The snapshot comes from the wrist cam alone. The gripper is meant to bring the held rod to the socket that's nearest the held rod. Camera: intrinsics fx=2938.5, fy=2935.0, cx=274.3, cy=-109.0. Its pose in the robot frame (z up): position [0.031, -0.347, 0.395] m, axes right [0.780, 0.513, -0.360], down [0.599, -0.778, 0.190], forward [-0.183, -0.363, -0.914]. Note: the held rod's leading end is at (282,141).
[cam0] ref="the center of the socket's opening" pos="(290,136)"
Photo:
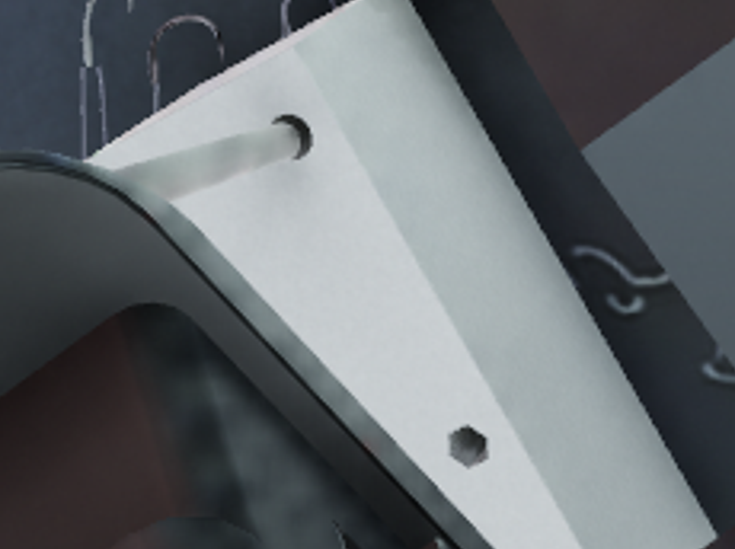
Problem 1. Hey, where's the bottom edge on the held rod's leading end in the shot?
(281,160)

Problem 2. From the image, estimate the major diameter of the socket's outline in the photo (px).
48 px

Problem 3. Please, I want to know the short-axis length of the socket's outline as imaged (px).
42 px

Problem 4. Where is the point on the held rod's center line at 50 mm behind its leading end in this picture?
(218,164)

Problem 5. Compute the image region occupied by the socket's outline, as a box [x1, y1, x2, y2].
[268, 113, 312, 160]

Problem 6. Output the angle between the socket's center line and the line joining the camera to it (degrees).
26.3 degrees

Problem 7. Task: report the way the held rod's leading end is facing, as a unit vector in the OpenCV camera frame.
[0.15, 0.03, 0.99]

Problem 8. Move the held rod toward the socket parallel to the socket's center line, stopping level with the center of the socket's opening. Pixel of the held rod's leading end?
(287,137)

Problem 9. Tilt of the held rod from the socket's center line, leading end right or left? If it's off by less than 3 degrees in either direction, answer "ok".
left

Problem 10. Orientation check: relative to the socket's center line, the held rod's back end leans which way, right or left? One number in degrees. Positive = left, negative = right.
-11.8

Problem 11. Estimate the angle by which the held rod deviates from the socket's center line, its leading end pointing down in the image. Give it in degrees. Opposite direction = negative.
+13.4

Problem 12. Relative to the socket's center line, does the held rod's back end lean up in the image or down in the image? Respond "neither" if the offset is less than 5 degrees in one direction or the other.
up

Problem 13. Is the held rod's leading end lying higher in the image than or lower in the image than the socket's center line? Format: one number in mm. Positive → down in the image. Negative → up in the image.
+0.2

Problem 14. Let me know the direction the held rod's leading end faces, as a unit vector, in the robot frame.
[-0.04, -0.31, -0.95]

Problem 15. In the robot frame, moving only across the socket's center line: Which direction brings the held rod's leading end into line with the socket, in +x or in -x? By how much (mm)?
+x, 0.2 mm

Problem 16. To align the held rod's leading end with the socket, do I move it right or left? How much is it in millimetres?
right, 0.4 mm

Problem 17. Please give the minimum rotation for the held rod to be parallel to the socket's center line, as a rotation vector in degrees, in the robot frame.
[18, -3, 0]

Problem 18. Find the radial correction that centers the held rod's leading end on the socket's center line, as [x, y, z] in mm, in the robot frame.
[0.2, 0.3, 0.0]
